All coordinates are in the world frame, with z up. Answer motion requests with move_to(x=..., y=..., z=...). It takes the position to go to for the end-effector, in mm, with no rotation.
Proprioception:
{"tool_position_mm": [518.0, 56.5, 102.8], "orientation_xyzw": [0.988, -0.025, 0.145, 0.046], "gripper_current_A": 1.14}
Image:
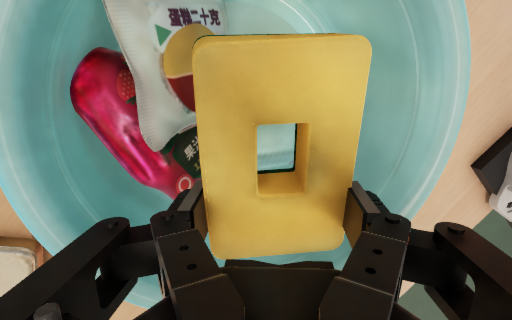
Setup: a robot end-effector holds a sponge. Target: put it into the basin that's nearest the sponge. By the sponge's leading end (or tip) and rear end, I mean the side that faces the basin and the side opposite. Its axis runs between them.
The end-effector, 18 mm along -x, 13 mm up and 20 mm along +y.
move_to(x=500.0, y=76.5, z=115.8)

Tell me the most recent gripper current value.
1.14 A
